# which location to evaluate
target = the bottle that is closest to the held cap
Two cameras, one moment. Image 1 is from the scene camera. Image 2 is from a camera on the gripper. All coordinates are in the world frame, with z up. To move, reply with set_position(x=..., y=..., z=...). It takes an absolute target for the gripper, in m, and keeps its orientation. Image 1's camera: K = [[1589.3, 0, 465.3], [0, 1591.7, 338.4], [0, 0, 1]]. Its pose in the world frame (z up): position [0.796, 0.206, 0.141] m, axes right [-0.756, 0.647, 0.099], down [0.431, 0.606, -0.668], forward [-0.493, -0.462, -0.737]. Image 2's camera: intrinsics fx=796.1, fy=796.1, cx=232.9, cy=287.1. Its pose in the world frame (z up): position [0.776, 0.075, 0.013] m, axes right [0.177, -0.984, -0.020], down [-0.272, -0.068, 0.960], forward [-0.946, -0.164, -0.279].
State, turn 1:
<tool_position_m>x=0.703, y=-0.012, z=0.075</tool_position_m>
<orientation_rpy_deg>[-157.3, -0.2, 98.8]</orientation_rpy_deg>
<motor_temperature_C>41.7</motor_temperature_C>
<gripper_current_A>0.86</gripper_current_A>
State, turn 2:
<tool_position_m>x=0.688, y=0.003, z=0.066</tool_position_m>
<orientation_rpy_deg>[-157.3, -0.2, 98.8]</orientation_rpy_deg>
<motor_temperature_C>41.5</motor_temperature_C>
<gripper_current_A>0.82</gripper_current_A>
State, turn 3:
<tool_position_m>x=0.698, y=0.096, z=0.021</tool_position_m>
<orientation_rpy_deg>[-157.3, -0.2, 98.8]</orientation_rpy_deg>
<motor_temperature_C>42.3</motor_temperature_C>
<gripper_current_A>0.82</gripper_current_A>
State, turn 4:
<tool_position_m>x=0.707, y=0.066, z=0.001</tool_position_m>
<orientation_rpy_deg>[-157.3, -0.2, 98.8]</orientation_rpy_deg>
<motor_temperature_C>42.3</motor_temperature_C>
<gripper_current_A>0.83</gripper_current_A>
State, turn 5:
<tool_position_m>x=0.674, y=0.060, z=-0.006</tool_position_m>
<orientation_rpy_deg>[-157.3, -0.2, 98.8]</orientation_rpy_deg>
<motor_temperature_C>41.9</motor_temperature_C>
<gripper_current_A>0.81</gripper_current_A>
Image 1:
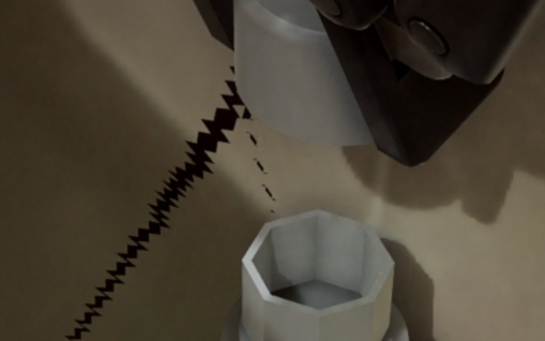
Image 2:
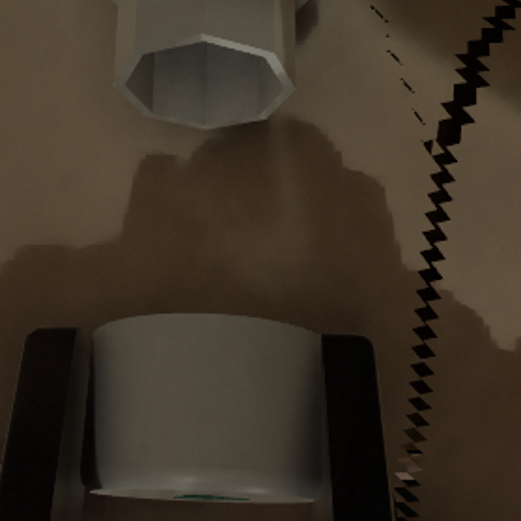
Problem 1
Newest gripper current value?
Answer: 0.81 A
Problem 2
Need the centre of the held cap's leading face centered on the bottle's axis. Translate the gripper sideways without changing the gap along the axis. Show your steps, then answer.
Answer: Now at x=0.674, y=0.060, z=-0.006
Move by x=0.004, y=0.002, z=0.000
x: 0.674 + 0.004 = 0.678
y: 0.060 + 0.002 = 0.062
z: -0.006 + 0.000 = -0.006
Final answer: set_position(x=0.678, y=0.062, z=-0.006)
